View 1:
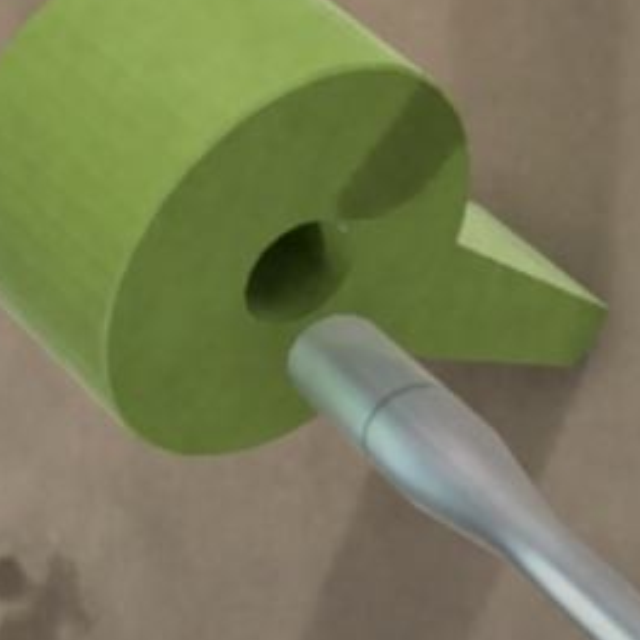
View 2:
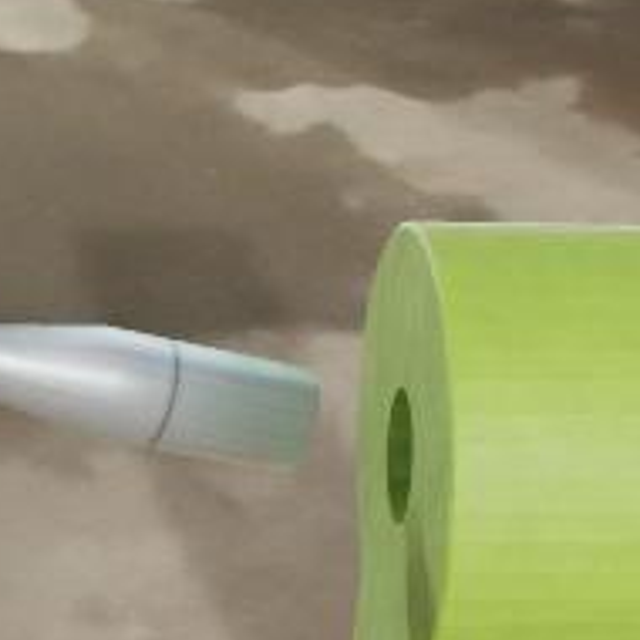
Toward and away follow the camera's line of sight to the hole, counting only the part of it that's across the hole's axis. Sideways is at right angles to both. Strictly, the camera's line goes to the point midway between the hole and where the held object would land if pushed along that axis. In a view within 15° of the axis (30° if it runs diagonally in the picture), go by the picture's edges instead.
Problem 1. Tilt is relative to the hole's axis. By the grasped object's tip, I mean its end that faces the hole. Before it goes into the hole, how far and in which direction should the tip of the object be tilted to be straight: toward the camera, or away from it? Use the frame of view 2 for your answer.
14° toward the camera
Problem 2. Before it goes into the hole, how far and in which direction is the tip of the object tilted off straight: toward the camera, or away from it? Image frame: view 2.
14° away from the camera
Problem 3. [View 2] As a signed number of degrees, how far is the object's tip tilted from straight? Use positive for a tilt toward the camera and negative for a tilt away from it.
-14°
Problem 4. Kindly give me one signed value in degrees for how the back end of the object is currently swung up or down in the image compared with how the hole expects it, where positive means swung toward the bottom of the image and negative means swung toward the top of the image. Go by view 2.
-9°
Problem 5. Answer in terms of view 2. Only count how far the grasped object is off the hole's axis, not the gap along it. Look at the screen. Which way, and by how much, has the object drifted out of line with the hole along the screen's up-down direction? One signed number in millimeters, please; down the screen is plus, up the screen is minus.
-5 mm
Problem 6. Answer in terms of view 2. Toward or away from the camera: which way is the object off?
Away from the camera
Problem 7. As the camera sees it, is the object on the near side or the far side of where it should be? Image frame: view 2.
the far side
